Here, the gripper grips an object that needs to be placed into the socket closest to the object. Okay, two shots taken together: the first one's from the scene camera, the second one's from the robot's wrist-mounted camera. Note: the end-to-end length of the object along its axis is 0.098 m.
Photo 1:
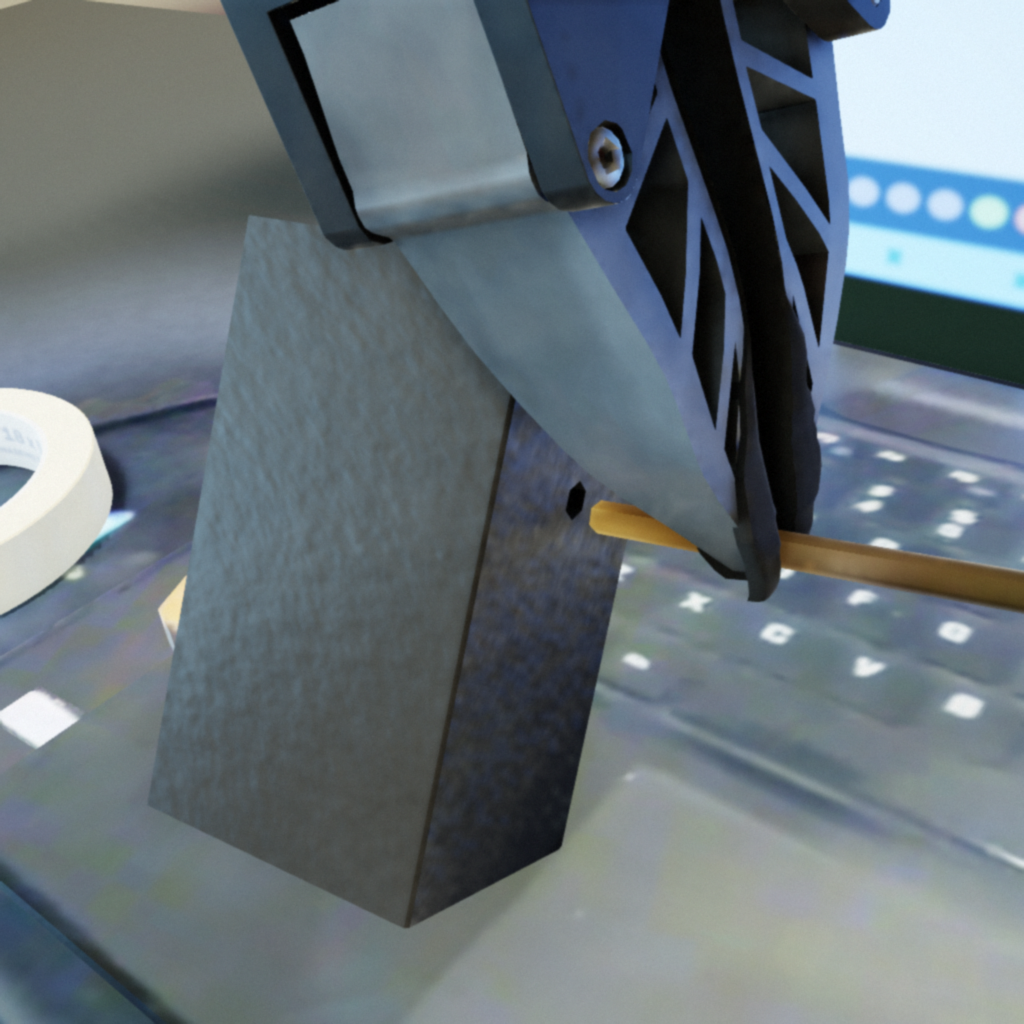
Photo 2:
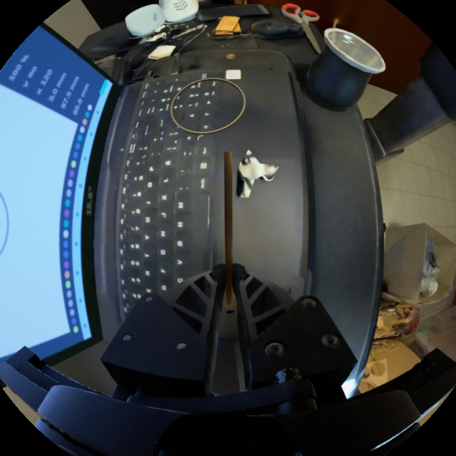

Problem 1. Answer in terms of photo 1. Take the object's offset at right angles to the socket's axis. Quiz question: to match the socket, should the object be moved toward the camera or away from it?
Toward it
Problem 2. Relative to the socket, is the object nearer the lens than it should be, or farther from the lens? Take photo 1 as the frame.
Farther
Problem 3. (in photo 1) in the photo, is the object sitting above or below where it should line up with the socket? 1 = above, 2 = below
2
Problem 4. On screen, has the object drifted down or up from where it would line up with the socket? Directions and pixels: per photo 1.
Down
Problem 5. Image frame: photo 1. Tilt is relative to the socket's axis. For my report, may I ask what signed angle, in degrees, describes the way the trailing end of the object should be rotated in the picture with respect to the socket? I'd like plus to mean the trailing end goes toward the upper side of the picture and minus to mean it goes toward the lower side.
-4°
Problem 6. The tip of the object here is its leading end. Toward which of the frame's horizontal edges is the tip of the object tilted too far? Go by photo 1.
Toward the bottom edge
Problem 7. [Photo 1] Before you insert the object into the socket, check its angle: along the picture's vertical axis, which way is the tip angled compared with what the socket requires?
Down
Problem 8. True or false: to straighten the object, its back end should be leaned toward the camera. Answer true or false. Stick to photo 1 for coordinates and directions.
false
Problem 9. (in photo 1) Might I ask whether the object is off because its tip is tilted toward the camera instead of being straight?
No
